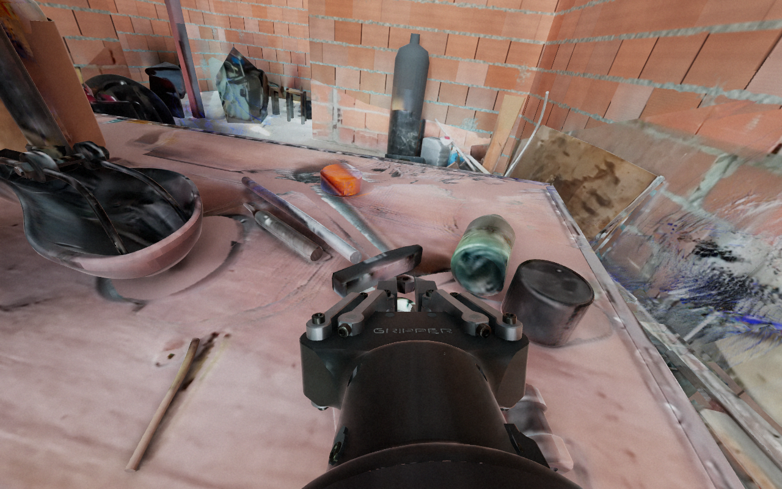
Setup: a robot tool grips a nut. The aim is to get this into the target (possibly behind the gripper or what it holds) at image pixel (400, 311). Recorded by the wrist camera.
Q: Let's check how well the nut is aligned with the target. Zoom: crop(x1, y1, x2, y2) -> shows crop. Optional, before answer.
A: crop(360, 260, 460, 360)
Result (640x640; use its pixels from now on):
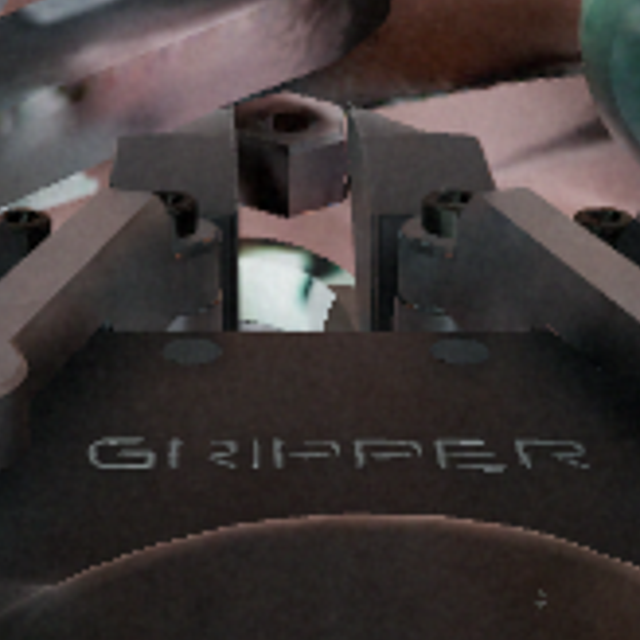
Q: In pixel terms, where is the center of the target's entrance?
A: x=259, y=328
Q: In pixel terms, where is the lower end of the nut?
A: x=286, y=190
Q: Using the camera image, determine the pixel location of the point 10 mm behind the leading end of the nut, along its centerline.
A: x=287, y=117
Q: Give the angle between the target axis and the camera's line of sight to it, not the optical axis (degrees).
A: 45
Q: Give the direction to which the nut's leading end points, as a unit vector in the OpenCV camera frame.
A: [0.01, 0.93, 0.36]
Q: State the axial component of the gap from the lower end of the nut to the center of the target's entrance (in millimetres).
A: 28.9
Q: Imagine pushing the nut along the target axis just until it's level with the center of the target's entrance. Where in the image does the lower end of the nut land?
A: x=257, y=353
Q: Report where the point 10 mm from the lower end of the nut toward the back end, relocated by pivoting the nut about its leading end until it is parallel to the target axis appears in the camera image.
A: x=297, y=128
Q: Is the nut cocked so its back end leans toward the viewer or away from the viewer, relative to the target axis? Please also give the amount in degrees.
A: 11 deg away
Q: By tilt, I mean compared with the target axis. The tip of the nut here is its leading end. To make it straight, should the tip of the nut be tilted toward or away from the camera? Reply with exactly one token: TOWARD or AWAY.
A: AWAY
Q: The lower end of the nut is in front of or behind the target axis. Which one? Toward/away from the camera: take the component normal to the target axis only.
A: in front
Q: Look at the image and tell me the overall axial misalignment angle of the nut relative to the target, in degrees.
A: 14
